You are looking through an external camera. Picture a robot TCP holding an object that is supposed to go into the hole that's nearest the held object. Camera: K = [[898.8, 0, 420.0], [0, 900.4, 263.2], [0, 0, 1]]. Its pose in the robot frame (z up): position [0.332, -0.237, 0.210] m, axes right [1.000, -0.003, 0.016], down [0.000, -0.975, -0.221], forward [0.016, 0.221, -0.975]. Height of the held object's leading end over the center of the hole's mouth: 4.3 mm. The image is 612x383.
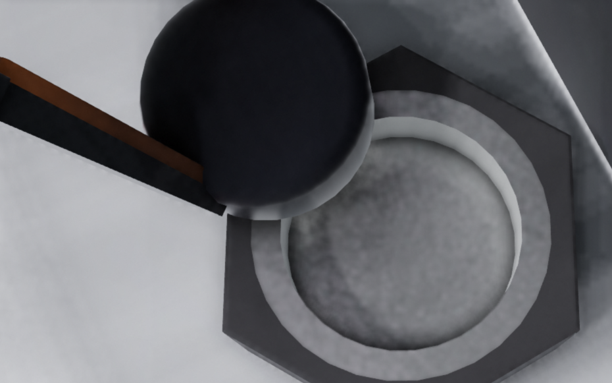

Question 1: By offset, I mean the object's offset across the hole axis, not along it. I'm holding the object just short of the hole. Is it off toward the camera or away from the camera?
It's off away from the camera.
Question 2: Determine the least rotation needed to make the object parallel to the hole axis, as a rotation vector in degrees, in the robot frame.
[-6, 1, 0]
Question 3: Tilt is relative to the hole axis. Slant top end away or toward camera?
away
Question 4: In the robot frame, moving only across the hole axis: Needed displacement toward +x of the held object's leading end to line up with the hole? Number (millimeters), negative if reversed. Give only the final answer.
27
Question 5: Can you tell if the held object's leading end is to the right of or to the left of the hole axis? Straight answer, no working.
Left
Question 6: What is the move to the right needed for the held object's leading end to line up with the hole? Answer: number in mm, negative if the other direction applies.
21
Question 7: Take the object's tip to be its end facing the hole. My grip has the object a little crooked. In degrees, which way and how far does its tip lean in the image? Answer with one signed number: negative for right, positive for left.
-3°
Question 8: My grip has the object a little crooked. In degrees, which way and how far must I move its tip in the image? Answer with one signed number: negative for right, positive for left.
3°
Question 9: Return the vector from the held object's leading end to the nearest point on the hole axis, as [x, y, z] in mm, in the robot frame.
[27.4, -23.0, 0.0]
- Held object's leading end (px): (268, 116)
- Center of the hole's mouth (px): (401, 230)
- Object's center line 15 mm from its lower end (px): (255, 94)
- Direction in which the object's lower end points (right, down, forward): [0.01, 0.12, 0.99]
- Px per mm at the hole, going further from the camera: 4.7
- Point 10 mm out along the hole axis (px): (401, 216)
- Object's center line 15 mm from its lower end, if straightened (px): (257, 86)
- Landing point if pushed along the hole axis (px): (271, 124)
